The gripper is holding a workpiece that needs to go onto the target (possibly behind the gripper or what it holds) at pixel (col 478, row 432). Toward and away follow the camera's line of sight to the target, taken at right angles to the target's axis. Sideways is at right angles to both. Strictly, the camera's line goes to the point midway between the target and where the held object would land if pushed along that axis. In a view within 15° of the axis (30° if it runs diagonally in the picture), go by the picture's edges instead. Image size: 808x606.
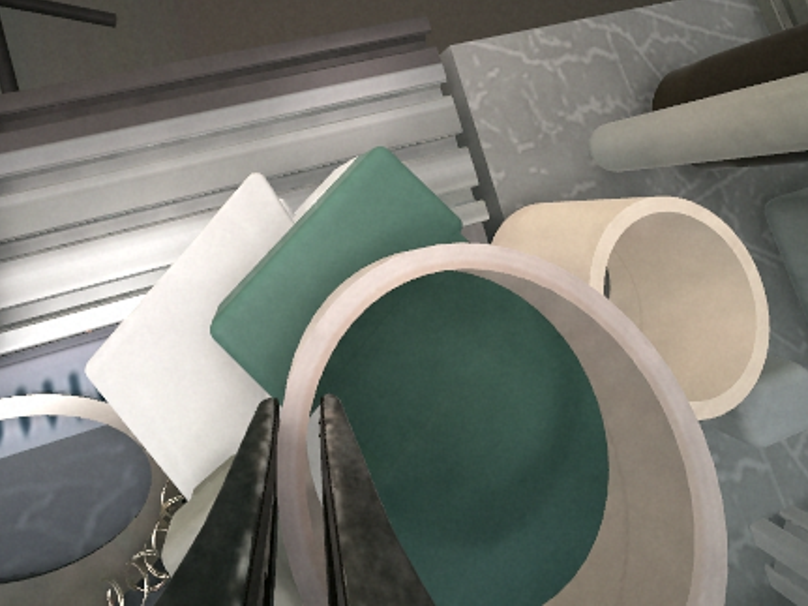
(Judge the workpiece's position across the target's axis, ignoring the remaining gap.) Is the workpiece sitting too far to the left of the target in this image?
Yes

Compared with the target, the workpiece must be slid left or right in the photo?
Right

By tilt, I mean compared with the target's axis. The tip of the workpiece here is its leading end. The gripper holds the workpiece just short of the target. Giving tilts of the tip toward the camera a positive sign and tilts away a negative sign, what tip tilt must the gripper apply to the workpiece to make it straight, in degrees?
+11°

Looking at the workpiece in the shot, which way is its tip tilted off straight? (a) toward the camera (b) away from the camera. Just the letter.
b

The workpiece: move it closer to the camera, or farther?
Farther

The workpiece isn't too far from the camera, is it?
No, it isn't.

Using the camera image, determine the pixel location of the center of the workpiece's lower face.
(454, 425)

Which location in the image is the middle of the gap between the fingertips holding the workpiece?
(300, 415)

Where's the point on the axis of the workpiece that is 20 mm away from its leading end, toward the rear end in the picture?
(490, 462)

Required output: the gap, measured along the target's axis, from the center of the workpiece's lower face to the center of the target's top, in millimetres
13 mm

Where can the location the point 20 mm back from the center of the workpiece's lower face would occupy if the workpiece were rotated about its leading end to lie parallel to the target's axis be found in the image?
(503, 479)

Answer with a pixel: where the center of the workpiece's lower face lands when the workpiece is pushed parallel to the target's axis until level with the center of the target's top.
(431, 400)
